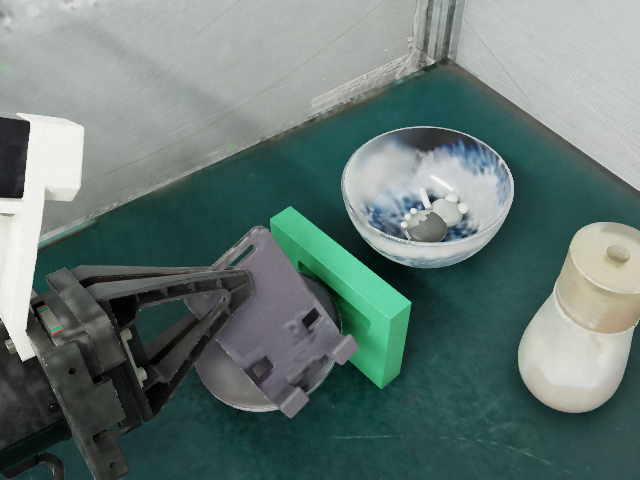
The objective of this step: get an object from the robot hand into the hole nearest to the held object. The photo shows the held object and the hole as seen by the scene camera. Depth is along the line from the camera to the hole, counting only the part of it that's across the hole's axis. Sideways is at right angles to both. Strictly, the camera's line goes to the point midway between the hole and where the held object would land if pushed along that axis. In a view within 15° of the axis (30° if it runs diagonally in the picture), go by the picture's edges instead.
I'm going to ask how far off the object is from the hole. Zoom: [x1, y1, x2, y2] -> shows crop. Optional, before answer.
[140, 180, 440, 480]
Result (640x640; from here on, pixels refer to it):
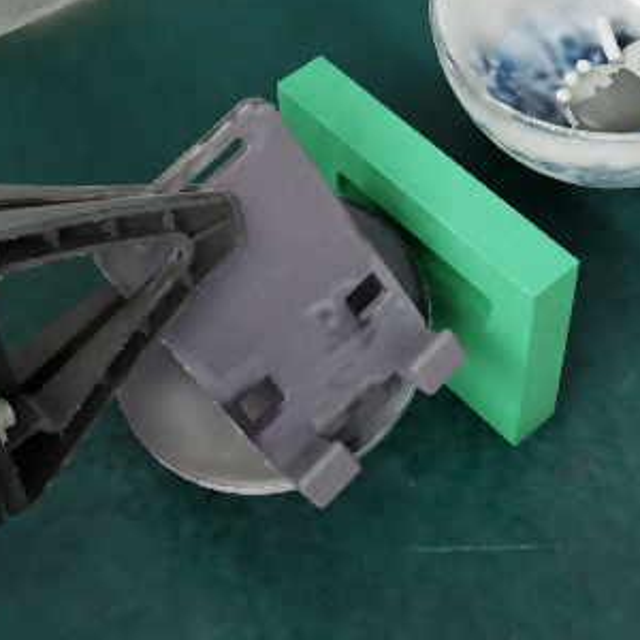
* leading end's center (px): (384, 223)
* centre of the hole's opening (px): (411, 243)
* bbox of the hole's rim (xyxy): [337, 169, 492, 322]
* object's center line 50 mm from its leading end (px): (255, 350)
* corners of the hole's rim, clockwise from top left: (337, 169), (492, 301), (490, 322), (337, 191)
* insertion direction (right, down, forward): [0.73, -0.50, 0.45]
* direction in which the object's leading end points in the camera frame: [0.69, -0.67, 0.27]
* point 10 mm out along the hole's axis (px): (385, 263)
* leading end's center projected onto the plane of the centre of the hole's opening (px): (393, 217)
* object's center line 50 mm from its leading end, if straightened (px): (244, 325)
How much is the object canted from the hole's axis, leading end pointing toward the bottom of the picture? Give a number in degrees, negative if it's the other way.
-8
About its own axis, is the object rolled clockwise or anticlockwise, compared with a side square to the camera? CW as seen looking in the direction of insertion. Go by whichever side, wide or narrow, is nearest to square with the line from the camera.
anticlockwise
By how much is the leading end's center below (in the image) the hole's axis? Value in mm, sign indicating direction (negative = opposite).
-8.9
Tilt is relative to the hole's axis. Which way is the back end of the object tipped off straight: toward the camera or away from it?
The back end is tipped away from the camera.
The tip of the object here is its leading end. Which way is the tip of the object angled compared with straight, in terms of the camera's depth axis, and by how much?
Toward the camera, 12°
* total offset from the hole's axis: 9.0 mm
